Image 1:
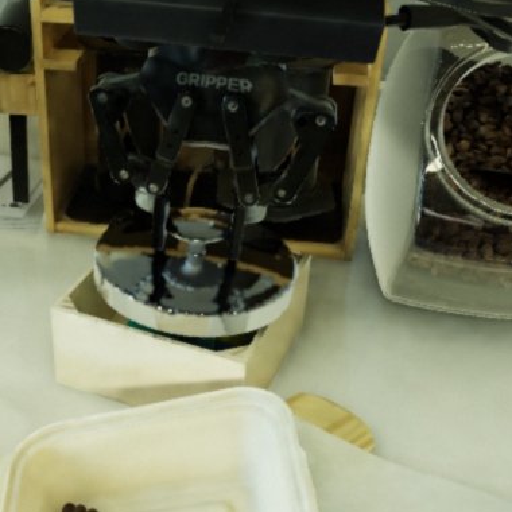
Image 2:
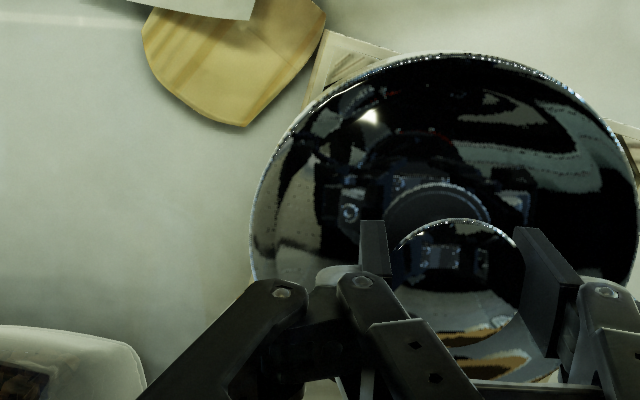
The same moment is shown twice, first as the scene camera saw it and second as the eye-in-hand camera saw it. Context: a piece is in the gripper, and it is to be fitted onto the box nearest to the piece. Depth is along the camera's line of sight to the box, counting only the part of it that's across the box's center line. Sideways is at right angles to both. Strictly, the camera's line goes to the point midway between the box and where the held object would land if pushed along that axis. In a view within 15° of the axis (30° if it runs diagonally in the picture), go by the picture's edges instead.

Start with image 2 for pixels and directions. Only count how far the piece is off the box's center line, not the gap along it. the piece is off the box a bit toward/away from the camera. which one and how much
toward, 13 mm
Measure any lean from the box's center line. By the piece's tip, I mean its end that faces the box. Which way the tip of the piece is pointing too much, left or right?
It points too much to the right.
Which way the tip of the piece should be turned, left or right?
It should be turned to the left.
